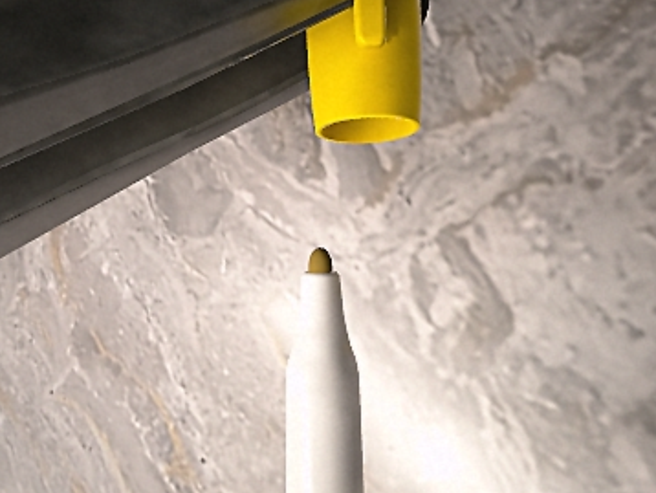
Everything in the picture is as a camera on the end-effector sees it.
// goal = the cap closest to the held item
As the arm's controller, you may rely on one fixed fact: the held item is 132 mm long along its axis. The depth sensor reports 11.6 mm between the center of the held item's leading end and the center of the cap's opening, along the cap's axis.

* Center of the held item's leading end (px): (320, 247)
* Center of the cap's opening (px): (367, 130)
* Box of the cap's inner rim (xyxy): [321, 117, 414, 142]
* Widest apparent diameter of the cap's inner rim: 93 px
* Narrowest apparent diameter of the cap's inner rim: 24 px
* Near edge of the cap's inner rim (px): (369, 117)
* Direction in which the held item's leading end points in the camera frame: [-0.02, -1.00, -0.10]
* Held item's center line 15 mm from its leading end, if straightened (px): (325, 390)
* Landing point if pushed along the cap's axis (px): (315, 140)
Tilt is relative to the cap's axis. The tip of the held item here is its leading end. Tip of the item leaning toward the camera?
Yes
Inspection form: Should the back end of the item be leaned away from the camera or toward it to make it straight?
The back end should be leaned 11° toward the camera.
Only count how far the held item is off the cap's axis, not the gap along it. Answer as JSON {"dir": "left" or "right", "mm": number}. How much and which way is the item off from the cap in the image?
{"dir": "left", "mm": 5}
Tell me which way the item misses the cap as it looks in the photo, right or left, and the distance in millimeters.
Left, 5 millimeters
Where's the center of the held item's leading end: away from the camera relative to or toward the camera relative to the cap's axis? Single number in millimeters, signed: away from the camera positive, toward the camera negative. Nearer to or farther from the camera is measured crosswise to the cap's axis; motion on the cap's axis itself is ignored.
3
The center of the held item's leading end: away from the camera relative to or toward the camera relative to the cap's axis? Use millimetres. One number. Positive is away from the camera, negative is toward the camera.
3
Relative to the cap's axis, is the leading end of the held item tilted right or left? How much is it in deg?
1° right
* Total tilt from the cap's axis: 11°
